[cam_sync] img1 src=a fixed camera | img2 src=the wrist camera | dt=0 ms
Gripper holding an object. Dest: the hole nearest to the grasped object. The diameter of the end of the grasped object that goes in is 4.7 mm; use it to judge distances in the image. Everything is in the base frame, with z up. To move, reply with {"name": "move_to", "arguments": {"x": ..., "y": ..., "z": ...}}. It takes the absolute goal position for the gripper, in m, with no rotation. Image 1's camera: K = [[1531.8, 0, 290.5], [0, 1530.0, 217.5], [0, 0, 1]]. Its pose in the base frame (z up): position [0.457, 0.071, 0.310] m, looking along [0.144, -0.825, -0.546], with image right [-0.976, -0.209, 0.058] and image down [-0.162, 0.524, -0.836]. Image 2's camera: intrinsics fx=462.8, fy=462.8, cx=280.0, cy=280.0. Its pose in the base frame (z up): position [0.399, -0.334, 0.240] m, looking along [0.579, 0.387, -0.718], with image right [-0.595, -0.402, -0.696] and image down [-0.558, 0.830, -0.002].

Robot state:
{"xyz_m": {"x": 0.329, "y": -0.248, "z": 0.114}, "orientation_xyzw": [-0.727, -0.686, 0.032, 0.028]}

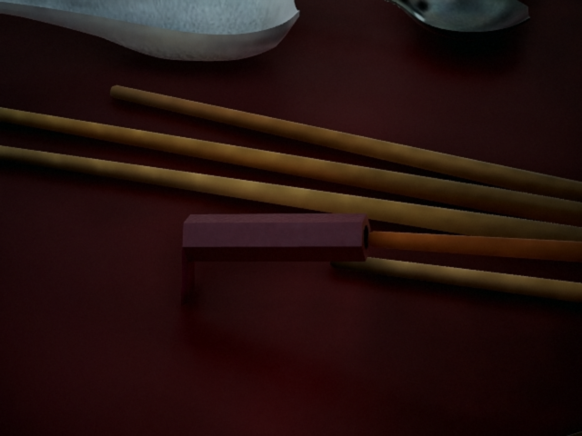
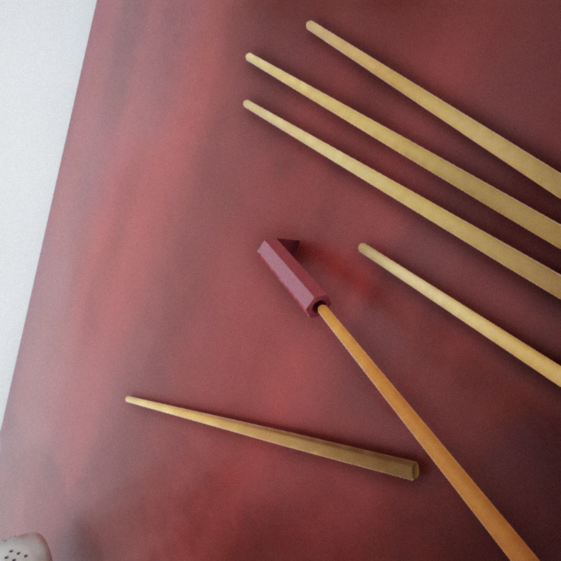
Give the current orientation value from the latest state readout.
[-0.727, -0.686, 0.032, 0.028]
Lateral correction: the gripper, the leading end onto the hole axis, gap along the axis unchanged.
{"name": "move_to", "arguments": {"x": 0.329, "y": -0.248, "z": 0.115}}
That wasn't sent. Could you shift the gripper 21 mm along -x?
{"name": "move_to", "arguments": {"x": 0.308, "y": -0.248, "z": 0.114}}
